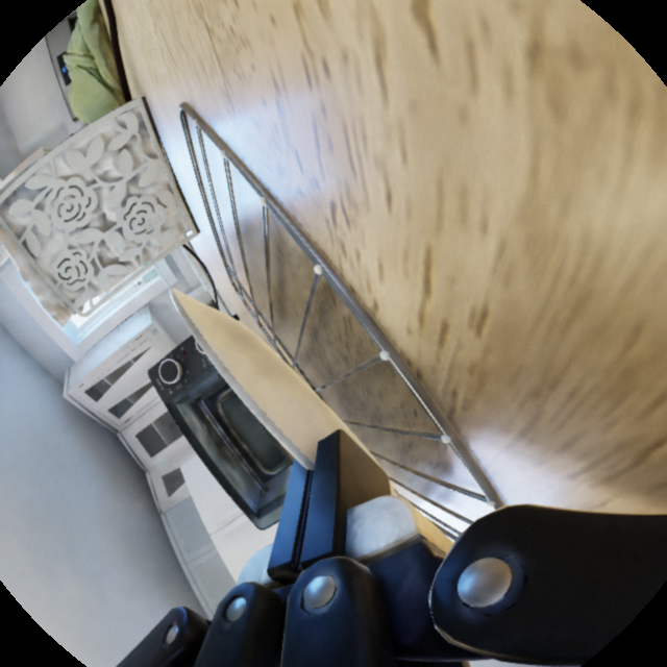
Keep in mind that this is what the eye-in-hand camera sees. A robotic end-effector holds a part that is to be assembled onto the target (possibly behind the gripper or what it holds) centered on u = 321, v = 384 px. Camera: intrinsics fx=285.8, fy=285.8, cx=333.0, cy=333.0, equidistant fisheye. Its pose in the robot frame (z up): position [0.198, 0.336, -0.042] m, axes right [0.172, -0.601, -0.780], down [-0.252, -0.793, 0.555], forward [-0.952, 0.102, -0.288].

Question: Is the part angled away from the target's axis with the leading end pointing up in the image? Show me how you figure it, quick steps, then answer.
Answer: Leading end at (310,402)
10 mm back along its center line: (296,415)
If it were straight, that would be at (295,413)
The difference has a component of 2.2 px down in the image
At about 1.95 px/mm, that's 2.2 / 1.95 = 1.1 mm
Its back end leans asin(1.1 / 10) = 6° that way, so its leading end points up in the image
Final answer: yes

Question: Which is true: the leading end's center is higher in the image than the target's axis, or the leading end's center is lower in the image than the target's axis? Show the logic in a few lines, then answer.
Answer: Leading end at (310,402), target at (321,384)
Gap along the axis ≈ 10.3 mm
Pushed straight on, it lands at (326,390)
Its miss has a component of 7.7 px down in the image
Scale that way ≈ 1.9 px/mm
Offset = 7.7 / 1.9 = 4.1 mm
Final answer: lower

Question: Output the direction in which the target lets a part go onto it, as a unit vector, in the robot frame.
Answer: [0.00, 0.00, -1.00]

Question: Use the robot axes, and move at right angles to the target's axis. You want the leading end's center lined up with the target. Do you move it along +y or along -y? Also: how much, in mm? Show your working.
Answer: Move down in the image ≈ -4.1 mm, along [0.03, -1.00, 0.00]
Move farther from the camera ≈ 2.1 mm, along [-1.00, -0.03, 0.00]
y: -4.1 × -1.0 + 2.1 × -0.03 = 4.0 mm
Final answer: +y, 4.0 mm

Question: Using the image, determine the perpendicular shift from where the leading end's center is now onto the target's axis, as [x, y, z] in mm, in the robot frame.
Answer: [-2.3, 4.0, 0.0]
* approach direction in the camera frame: [0.78, -0.55, 0.29]
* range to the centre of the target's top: 15.2 cm
